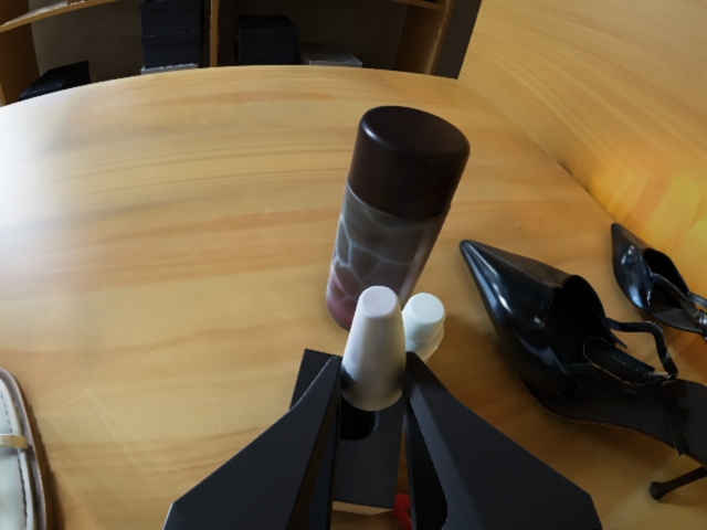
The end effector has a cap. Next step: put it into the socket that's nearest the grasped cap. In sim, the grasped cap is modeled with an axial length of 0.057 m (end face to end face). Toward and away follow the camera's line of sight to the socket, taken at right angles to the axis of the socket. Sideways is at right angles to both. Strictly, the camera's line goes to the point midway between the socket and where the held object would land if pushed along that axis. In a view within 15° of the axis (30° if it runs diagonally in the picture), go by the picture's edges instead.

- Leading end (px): [371, 381]
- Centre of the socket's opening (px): [349, 413]
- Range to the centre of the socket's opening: 14.8 cm
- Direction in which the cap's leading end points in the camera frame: [0.01, 0.60, 0.80]
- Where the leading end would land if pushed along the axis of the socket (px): [360, 403]
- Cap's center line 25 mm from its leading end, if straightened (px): [388, 348]

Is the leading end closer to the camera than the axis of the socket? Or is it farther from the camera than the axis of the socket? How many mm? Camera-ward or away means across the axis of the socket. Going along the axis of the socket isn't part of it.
6.0 mm farther

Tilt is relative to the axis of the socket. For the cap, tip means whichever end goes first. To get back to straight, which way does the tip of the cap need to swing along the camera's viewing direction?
Toward the camera

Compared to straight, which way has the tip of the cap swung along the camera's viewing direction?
Away from the camera

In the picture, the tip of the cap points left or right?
right

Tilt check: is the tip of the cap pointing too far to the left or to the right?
right
